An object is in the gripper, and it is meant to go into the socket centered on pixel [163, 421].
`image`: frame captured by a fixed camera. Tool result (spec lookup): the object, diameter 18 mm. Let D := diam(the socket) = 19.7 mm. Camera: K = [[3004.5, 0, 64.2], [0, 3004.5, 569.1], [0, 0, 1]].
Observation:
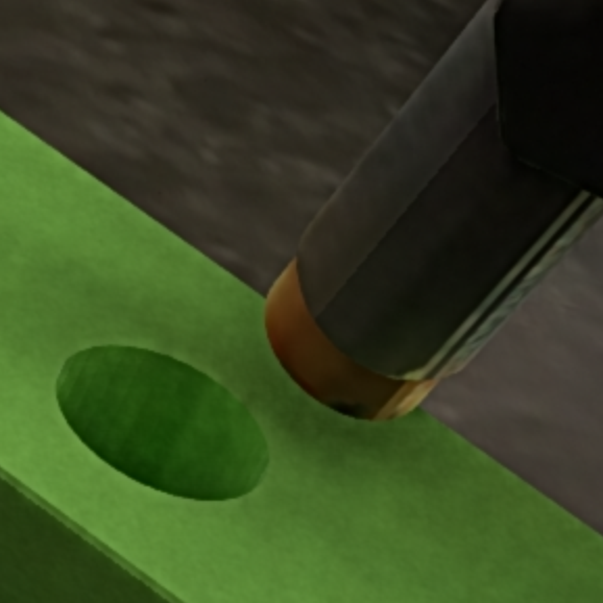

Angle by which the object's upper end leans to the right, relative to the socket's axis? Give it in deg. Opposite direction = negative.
8.0
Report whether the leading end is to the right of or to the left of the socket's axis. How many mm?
10.7 mm right
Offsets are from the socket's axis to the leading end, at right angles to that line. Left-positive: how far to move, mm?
10.7 mm
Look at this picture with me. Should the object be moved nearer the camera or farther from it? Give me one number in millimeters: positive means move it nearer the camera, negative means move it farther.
+15.3 mm
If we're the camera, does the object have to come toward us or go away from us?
toward us
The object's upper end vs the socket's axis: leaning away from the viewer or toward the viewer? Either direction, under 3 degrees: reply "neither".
Toward
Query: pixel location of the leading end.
[344, 345]
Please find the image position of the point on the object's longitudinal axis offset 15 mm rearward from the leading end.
[430, 245]
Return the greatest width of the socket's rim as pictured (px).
231
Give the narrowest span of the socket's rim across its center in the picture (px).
127
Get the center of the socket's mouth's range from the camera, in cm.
25.6 cm
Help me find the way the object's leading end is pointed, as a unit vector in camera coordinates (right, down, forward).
[-0.41, 0.51, 0.76]
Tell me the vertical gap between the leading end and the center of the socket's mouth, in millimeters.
6.0
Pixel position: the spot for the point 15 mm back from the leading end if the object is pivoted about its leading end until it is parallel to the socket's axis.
[419, 211]
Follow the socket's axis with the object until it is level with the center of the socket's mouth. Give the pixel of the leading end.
[316, 396]
